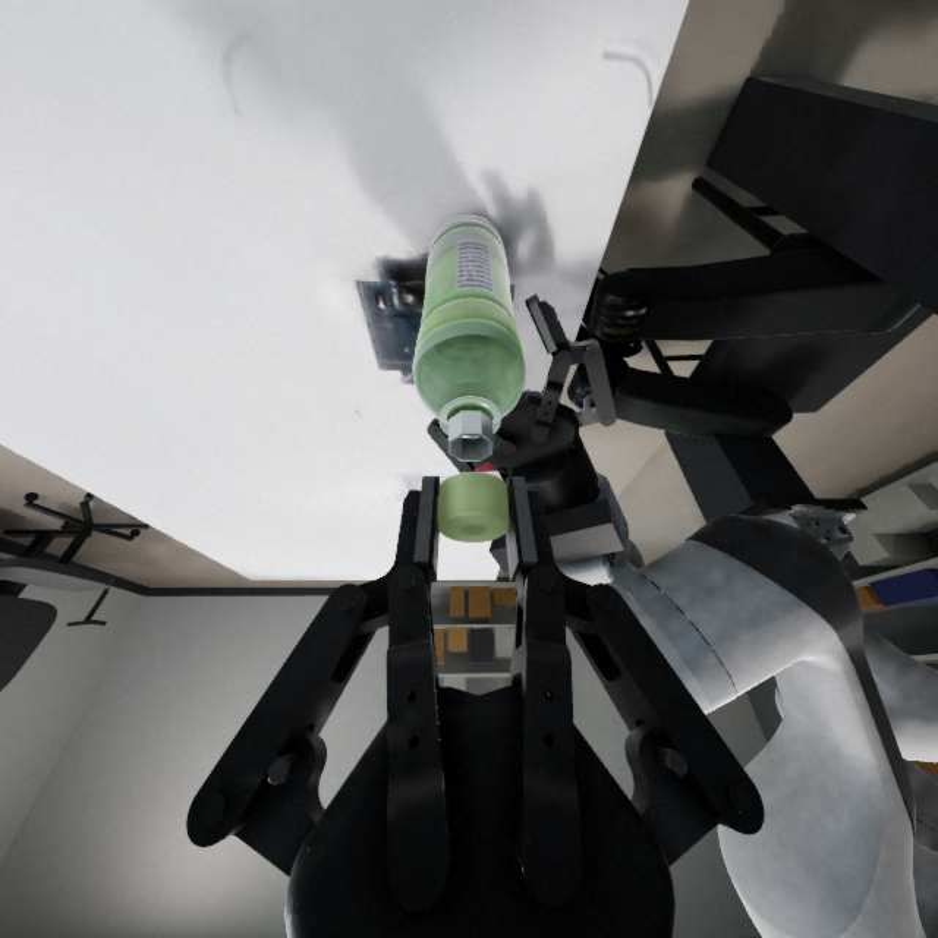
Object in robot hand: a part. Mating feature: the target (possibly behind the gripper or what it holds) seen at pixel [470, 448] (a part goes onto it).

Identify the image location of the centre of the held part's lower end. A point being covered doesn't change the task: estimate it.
(473, 490)
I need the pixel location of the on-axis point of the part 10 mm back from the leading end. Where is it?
(473, 512)
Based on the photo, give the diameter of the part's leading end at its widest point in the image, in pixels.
68
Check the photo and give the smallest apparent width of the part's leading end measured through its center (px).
35
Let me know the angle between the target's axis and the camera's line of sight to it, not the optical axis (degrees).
51
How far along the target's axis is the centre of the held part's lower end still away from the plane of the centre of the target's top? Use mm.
28.6 mm
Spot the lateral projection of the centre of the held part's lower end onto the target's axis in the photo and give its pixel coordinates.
(471, 498)
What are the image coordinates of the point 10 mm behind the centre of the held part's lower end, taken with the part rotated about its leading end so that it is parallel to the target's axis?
(473, 511)
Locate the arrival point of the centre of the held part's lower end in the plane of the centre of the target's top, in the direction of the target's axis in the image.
(472, 439)
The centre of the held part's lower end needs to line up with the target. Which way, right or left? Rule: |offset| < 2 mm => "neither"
neither
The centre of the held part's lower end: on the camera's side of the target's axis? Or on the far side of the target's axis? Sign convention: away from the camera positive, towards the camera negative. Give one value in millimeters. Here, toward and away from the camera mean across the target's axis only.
-6.7
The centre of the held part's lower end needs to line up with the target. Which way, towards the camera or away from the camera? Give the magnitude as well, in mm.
6.7 mm away
